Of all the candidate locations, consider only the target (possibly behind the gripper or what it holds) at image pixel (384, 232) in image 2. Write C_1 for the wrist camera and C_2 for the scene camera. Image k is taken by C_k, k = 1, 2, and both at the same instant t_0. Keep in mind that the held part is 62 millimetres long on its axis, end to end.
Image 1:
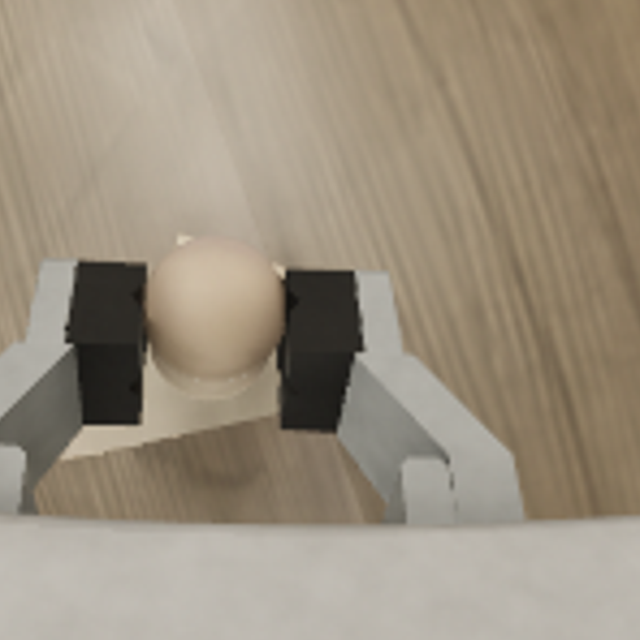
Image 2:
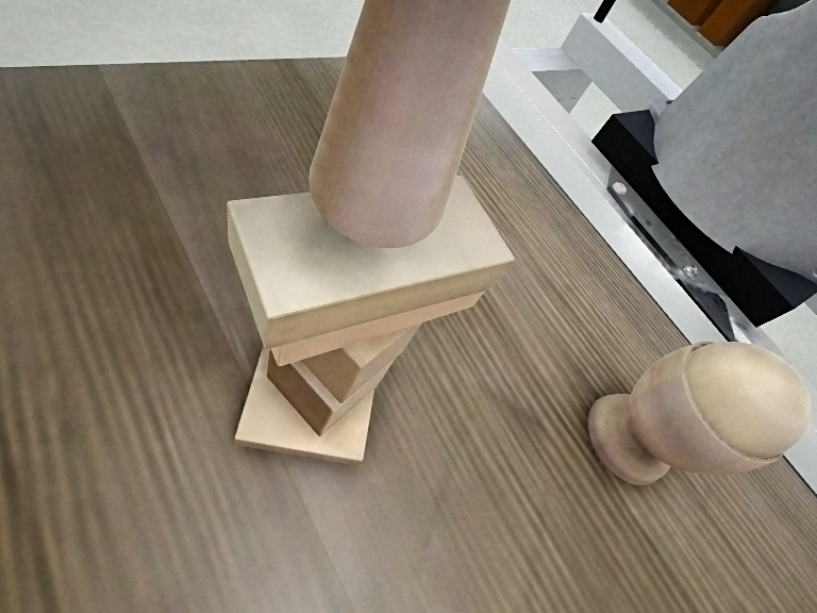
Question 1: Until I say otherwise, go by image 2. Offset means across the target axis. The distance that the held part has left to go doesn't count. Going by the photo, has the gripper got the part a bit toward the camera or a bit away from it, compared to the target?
A bit toward the camera, 10.7 mm.
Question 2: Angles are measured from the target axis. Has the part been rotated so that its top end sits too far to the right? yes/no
no
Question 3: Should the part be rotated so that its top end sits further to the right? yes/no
yes
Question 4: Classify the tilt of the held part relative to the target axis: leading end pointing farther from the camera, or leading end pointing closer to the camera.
Farther
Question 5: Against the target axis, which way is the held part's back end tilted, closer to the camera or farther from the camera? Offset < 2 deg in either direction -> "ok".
Closer
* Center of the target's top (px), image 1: (179, 368)
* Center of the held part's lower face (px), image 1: (209, 339)
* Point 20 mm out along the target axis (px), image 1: (167, 379)
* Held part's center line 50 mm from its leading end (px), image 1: (235, 316)
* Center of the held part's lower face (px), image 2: (379, 190)
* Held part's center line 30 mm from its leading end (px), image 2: (412, 25)
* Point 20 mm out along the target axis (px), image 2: (412, 164)
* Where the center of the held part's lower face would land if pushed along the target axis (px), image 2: (354, 260)
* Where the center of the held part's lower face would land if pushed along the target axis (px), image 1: (216, 332)
